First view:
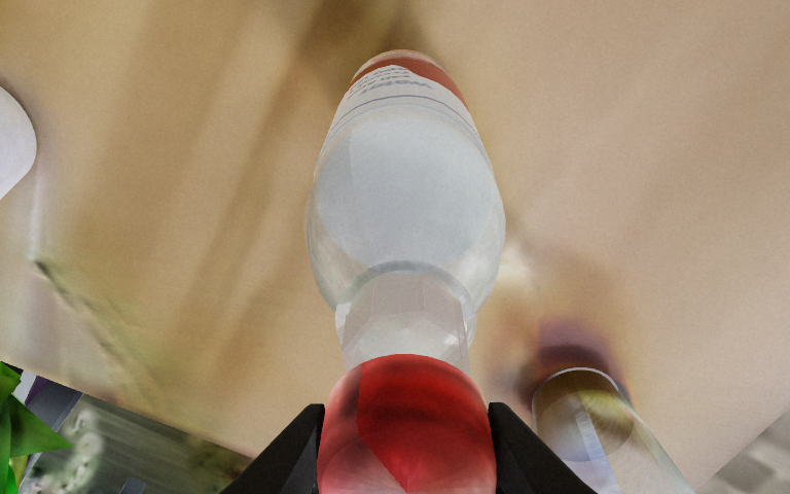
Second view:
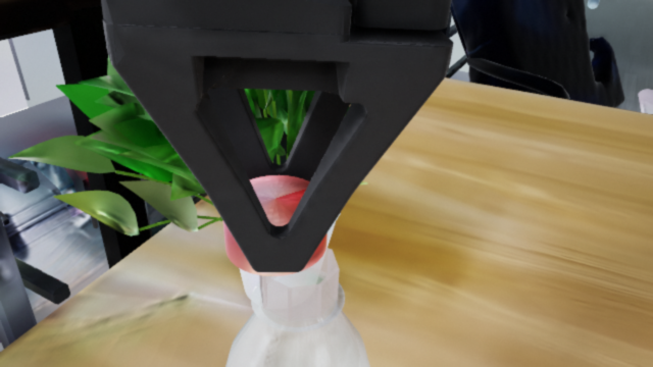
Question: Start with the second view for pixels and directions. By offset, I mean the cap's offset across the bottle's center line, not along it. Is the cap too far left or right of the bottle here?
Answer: left
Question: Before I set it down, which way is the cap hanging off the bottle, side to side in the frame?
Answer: Left
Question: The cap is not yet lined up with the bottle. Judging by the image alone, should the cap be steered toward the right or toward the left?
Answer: Toward the right
